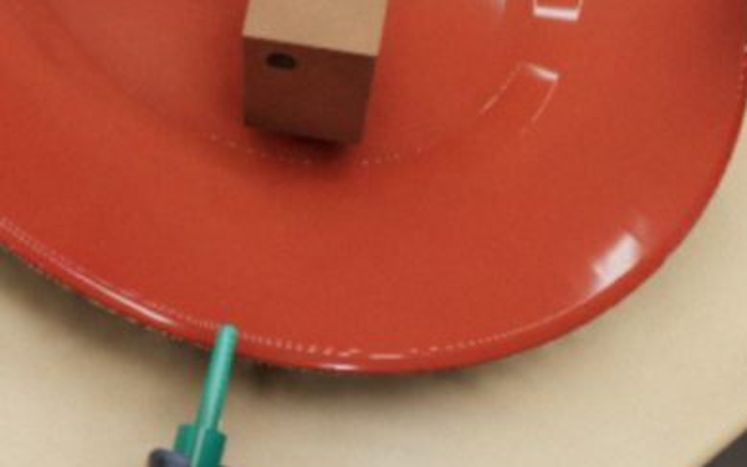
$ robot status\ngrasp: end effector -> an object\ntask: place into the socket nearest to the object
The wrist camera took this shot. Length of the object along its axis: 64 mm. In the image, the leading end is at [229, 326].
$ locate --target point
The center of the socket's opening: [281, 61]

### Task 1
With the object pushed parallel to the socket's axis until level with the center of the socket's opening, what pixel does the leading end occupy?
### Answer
[286, 48]

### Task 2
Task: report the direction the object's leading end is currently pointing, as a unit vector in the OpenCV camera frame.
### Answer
[0.21, -0.94, 0.26]

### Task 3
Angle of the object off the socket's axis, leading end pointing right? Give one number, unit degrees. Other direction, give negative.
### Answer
+1

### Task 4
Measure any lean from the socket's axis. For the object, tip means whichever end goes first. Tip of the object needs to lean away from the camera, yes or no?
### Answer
Yes

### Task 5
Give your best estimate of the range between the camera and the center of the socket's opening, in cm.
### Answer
24.2 cm

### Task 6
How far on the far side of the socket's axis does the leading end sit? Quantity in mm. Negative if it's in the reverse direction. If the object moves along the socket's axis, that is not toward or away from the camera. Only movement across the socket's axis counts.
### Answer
-4.8

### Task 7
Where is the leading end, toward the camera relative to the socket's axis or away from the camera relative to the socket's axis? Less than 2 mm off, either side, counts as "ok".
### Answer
toward
